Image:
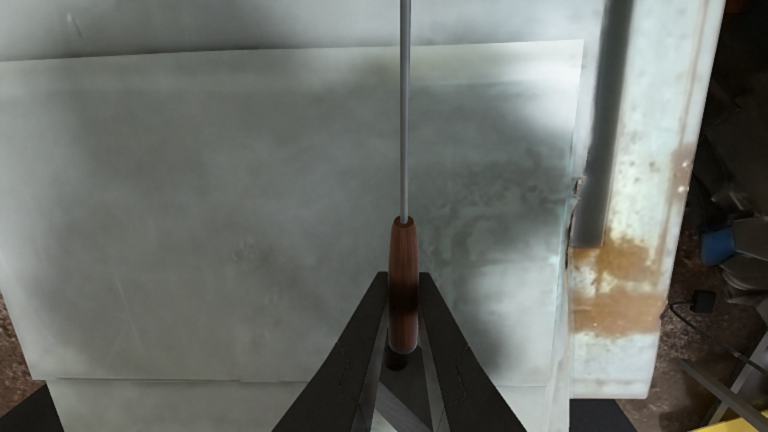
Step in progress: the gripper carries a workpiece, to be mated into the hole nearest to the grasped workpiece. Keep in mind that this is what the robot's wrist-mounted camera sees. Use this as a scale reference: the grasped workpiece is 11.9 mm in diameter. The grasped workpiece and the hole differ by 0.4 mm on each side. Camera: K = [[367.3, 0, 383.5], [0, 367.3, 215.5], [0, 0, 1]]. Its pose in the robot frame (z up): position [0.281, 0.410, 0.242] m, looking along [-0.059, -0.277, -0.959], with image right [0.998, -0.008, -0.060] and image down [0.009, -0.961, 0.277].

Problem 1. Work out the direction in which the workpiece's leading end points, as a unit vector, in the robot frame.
[0.00, -0.91, -0.42]

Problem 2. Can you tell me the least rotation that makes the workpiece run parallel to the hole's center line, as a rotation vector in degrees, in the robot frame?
[3, 0, 0]

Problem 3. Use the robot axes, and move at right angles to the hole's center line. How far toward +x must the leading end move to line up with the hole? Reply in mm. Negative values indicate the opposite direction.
-3.2

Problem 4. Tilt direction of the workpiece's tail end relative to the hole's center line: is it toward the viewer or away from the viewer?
away
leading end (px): (402, 343)
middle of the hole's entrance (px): (395, 356)
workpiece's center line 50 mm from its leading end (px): (403, 265)
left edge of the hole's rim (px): (381, 356)
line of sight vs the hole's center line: 25°
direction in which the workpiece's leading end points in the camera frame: [0.03, 0.76, 0.65]
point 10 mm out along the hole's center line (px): (395, 346)
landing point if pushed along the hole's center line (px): (402, 356)
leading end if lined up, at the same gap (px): (395, 343)
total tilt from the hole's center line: 3°
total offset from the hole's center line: 3.2 mm
